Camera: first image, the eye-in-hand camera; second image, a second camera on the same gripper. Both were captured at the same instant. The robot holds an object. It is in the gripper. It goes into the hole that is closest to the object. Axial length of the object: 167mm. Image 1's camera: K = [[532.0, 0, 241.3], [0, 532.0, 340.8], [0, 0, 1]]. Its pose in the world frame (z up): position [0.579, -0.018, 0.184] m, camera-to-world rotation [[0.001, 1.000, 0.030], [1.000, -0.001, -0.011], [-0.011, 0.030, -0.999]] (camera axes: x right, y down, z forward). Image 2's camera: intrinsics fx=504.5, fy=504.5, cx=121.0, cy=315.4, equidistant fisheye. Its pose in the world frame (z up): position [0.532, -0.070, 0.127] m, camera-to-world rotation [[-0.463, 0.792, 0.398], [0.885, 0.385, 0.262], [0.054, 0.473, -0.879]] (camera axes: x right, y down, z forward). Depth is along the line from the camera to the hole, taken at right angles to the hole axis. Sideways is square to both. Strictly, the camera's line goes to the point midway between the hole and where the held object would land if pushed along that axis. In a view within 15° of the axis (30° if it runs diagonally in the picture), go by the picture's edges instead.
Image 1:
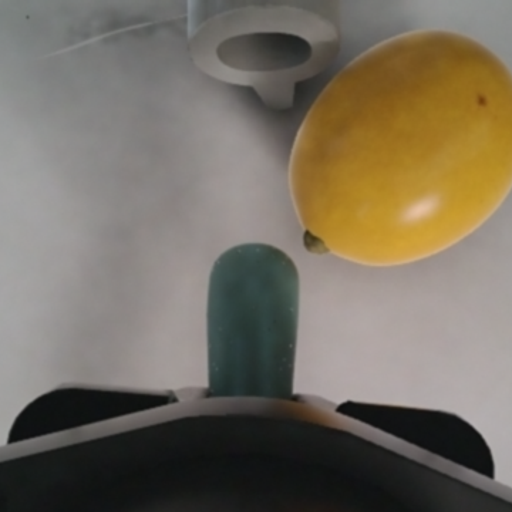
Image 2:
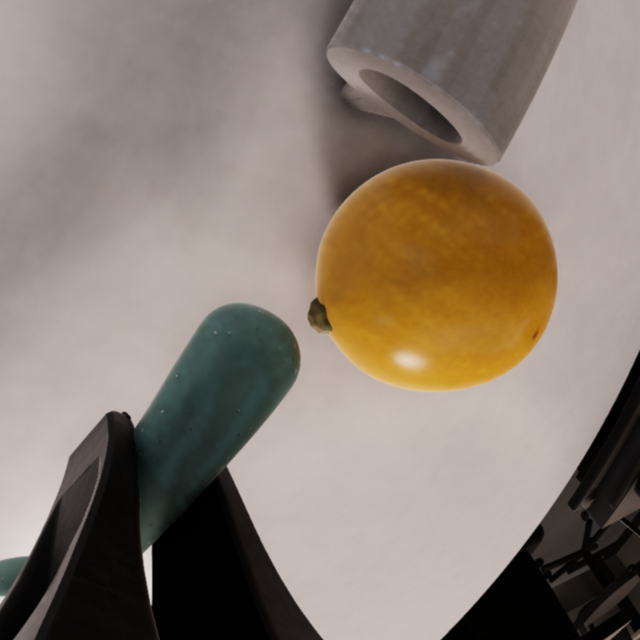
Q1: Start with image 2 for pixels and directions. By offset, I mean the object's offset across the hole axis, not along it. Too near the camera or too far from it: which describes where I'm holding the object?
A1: Too near the camera.
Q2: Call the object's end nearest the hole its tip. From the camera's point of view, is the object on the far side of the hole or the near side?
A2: The near side
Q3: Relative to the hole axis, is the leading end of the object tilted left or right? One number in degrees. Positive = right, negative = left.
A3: 1
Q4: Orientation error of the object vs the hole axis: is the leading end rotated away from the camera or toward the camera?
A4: Away
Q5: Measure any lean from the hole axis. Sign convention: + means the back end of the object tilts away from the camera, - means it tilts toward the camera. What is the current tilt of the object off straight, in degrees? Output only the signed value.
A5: -5
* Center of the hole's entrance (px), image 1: (264, 52)
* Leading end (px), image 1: (256, 244)
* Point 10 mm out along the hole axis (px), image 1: (264, 90)
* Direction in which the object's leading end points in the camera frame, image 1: [0.06, -1.00, 0.03]
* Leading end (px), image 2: (275, 316)
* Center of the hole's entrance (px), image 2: (411, 107)
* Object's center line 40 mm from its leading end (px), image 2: (169, 454)
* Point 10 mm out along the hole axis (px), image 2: (388, 147)
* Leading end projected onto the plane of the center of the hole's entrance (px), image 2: (411, 102)
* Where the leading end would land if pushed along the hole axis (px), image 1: (256, 48)
